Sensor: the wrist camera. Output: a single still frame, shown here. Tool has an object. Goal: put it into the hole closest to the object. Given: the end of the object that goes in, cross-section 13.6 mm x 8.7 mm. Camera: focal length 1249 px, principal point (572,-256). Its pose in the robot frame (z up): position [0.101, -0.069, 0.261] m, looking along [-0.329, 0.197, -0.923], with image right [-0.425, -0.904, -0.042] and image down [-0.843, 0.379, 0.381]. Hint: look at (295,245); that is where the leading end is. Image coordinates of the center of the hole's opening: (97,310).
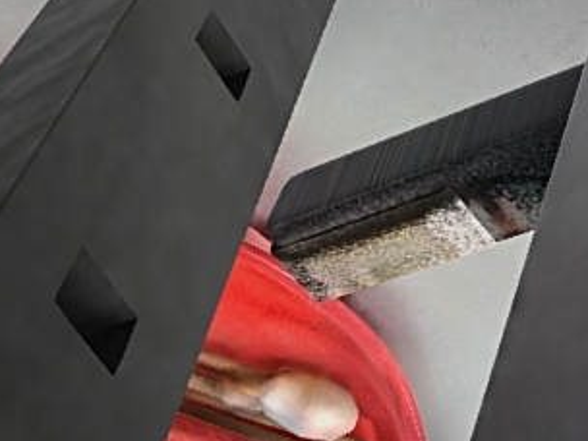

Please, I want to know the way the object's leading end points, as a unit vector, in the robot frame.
[-0.12, 0.98, -0.15]
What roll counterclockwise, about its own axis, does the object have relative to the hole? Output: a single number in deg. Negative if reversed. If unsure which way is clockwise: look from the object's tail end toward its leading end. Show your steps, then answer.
Across its leading end, its midline runs from (263,211) to (326,279)
Matched to the hole, that would run from (264,209) to (326,280)
So it's rolled about 2° counterclockwise
Answer: 2
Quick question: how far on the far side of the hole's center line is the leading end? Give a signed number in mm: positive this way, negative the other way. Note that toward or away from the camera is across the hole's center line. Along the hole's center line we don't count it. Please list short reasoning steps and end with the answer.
Leading end at (295,245), hole at (97,310)
Gap along the axis ≈ 31.8 mm
Pushed straight in, it lands at (88,317)
Its miss has a component of 10.8 px toward the camera
Scale that way ≈ 5.17 px/mm
Offset = 10.8 / 5.17 = 2.1 mm
Answer: -2.1
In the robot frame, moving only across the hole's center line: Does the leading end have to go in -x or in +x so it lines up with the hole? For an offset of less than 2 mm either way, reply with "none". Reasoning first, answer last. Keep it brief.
Move down in the image ≈ -0.5 mm, along [-0.80, 0.00, 0.60]
Move away from the camera ≈ 2.1 mm, along [-0.60, 0.00, -0.80]
x: -0.5 × -0.8 + 2.1 × -0.6 = -0.9 mm
Answer: none
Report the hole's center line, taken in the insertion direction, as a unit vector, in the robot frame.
[0.00, 1.00, 0.00]
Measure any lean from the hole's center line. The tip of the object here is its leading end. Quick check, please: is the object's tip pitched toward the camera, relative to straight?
No
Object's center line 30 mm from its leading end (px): (485,178)
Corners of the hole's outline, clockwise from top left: (82,245), (139,319), (113,377), (52,301)
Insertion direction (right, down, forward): [-0.90, 0.38, 0.20]
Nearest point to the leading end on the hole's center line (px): (302,239)
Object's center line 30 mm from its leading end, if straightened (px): (506,172)
